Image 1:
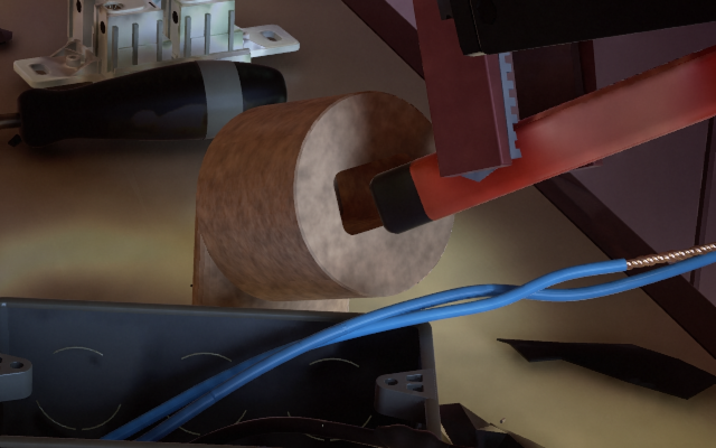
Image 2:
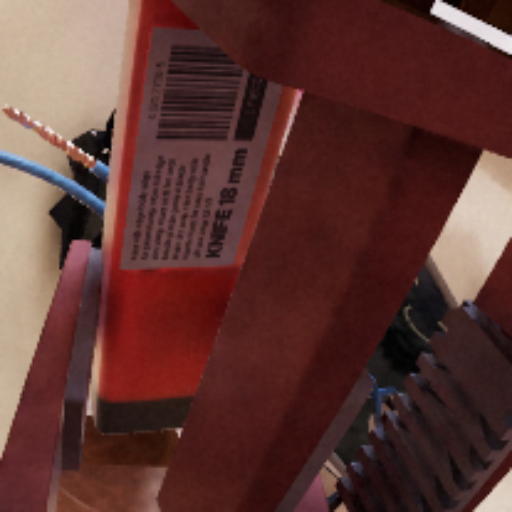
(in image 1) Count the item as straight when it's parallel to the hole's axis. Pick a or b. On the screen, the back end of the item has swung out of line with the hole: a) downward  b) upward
b

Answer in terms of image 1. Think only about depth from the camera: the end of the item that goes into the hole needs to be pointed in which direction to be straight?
Away from the camera

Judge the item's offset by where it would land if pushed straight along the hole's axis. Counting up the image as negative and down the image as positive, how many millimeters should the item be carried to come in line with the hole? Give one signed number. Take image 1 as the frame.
-1.8 mm

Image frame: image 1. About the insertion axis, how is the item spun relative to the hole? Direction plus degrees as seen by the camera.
CCW 2°

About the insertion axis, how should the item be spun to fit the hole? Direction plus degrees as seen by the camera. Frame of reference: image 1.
CW 2°

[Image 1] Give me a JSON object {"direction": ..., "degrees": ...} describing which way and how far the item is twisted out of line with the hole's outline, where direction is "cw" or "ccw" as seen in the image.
{"direction": "ccw", "degrees": 2}

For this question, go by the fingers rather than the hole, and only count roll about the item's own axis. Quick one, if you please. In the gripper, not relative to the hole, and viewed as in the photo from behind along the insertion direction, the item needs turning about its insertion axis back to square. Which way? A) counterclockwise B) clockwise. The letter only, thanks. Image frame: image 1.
B

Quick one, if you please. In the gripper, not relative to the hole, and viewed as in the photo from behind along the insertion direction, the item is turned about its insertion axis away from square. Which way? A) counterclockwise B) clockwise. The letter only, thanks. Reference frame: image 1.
A
